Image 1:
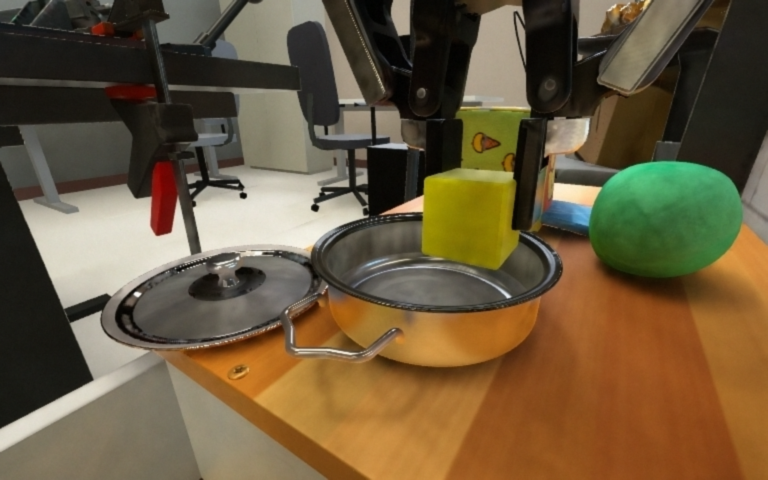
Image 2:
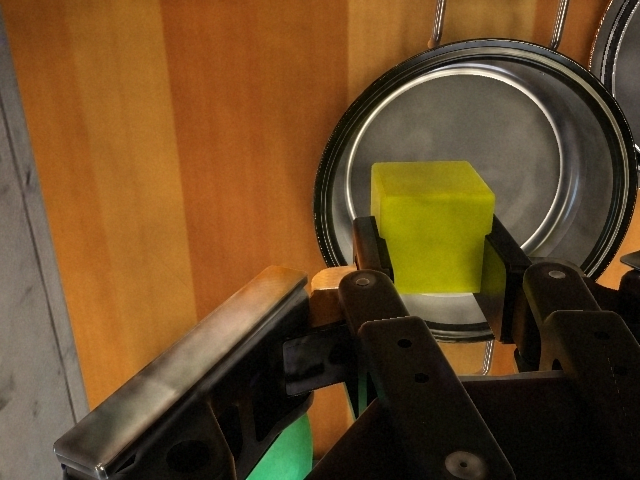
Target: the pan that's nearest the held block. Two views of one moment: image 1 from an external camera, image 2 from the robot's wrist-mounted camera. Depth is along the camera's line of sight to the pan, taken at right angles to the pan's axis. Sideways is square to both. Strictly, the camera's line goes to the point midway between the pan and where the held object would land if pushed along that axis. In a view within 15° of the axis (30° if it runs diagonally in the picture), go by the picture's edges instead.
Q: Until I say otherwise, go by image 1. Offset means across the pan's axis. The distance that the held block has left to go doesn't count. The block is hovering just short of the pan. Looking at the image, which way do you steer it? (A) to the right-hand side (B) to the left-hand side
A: B

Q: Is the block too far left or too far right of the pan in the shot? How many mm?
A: Right, 16.0 mm

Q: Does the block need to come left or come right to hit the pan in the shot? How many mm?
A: Left, 16.0 mm

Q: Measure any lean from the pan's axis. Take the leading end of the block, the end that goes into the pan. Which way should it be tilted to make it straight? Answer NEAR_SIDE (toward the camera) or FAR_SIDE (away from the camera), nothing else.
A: FAR_SIDE

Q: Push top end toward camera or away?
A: toward

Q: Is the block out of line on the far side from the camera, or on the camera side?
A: On the camera side, 8.2 mm.
